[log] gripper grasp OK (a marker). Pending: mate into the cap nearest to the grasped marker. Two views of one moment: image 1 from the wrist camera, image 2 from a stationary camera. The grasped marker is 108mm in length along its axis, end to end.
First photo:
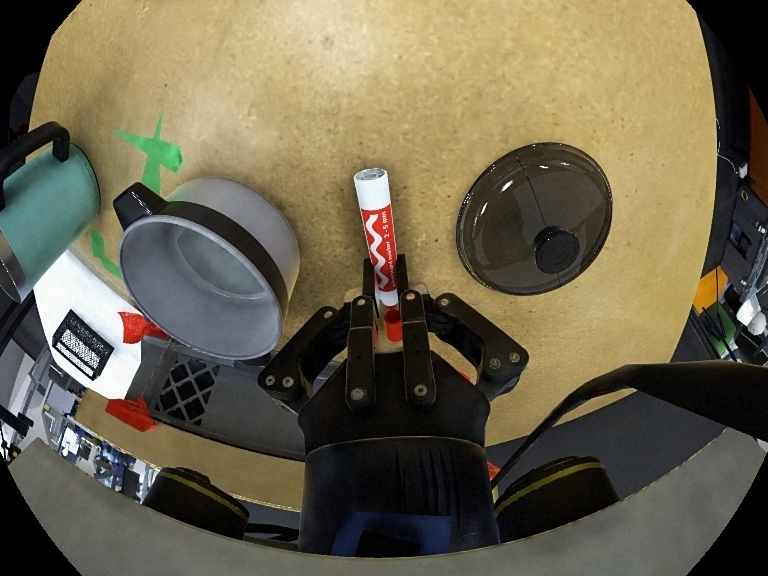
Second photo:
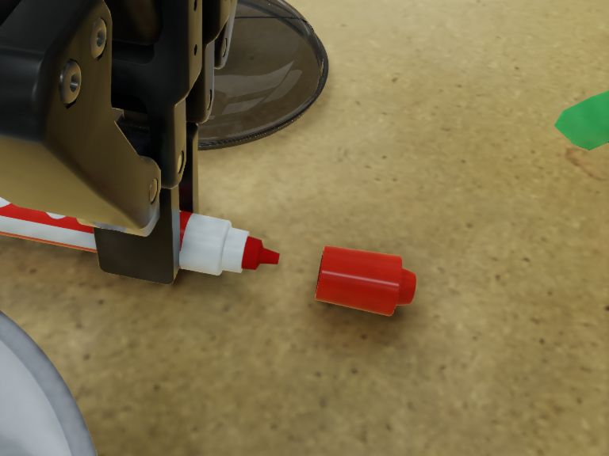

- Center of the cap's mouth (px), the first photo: (393,316)
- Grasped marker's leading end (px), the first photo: (391,308)
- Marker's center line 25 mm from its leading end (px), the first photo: (388,285)
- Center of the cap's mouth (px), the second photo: (319,272)
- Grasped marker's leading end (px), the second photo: (278,258)
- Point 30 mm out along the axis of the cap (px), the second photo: (219,254)
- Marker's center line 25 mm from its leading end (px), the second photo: (194,242)
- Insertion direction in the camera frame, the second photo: [0.98, 0.18, -0.01]
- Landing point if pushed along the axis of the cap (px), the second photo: (320,266)
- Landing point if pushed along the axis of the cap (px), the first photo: (393,319)
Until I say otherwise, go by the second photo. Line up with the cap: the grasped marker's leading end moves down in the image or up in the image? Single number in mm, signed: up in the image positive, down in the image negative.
-1.7
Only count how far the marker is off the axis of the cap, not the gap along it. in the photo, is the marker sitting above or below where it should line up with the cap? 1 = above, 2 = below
1
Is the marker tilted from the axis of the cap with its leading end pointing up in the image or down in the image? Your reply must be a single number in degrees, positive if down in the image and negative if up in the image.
1
